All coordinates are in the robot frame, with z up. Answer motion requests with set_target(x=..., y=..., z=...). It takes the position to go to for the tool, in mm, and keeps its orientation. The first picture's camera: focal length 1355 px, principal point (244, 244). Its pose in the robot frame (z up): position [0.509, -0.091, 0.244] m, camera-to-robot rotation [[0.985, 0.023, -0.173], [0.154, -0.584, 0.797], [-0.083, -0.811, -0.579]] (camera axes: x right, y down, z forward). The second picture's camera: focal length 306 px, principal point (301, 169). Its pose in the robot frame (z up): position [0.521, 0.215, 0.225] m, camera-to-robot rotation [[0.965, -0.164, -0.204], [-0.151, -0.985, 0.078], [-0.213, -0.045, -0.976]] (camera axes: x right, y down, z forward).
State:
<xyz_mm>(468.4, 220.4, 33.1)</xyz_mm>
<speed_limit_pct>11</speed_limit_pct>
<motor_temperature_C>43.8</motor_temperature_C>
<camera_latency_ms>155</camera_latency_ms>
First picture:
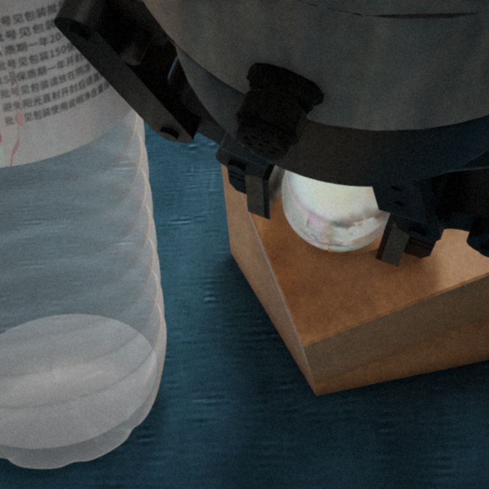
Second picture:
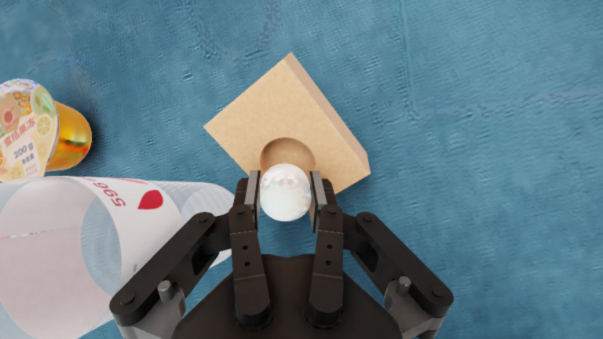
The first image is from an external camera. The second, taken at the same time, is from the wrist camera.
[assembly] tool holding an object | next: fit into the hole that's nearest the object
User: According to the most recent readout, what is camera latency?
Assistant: 155 ms
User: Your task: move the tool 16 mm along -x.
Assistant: set_target(x=452.4, y=220.4, z=33.1)
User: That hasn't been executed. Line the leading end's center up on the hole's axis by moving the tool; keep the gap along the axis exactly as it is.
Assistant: set_target(x=470.4, y=227.9, z=37.5)
